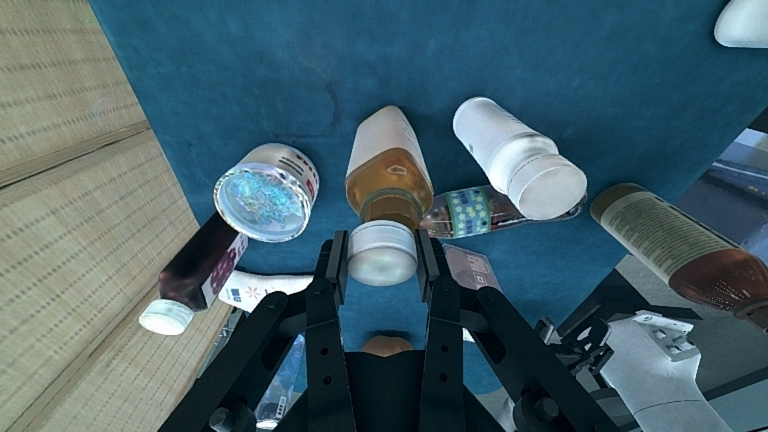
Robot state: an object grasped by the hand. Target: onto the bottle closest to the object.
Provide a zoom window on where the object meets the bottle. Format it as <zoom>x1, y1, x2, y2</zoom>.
<zoom>290, 180, 440, 330</zoom>
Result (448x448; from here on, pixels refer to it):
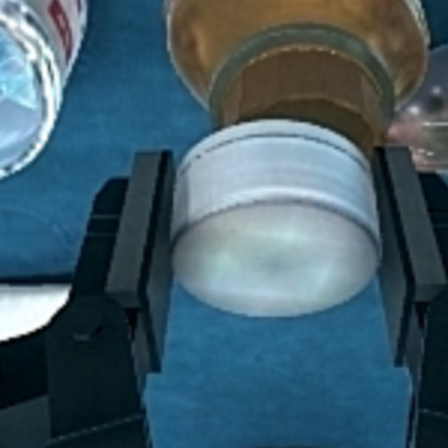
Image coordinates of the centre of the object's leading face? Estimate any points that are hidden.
[274, 188]
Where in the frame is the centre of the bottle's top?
[305, 159]
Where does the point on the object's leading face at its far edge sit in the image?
[277, 244]
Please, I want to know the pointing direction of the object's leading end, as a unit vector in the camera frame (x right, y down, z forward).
[-0.02, -0.71, 0.71]
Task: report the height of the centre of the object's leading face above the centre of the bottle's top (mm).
4.6 mm
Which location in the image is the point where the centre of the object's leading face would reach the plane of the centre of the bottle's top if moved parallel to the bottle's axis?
[274, 173]
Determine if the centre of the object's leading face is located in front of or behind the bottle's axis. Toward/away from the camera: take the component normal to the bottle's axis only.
behind
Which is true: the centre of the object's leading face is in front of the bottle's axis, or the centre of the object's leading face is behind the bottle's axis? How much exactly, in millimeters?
behind, 3.7 mm
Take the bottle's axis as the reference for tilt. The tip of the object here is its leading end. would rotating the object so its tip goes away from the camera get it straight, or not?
yes
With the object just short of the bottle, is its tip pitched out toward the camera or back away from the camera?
Out toward the camera
